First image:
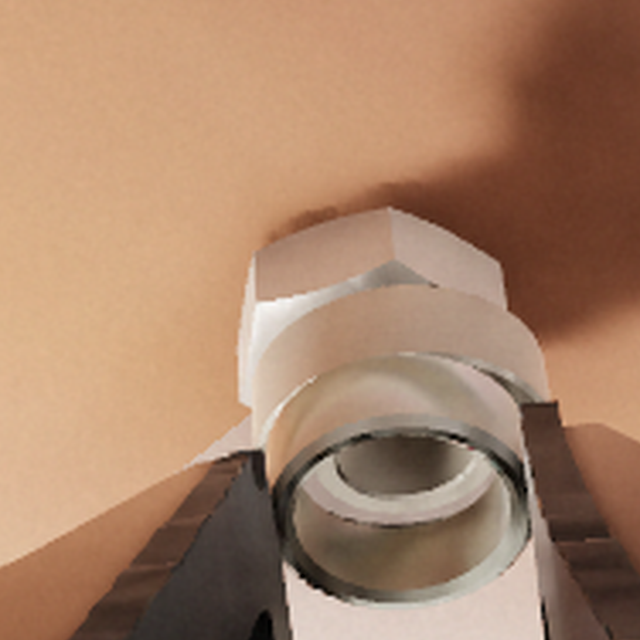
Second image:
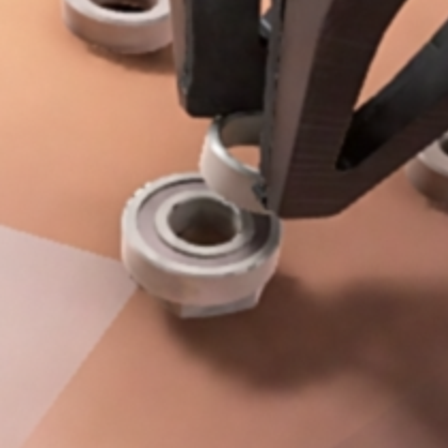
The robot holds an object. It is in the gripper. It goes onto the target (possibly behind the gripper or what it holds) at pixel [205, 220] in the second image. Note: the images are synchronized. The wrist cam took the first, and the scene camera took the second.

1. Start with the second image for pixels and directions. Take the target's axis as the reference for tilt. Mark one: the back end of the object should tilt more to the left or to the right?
left
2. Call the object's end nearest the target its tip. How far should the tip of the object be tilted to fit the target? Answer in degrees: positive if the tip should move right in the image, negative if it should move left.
+7°
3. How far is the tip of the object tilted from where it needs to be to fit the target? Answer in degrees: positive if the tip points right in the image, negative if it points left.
-7°
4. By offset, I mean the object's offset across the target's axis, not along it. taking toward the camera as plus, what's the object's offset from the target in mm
-4.5 mm
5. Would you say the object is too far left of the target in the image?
No
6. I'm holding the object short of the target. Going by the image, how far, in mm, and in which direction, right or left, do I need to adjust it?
7.0 mm, left
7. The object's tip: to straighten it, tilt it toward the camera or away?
Away, by 5°.
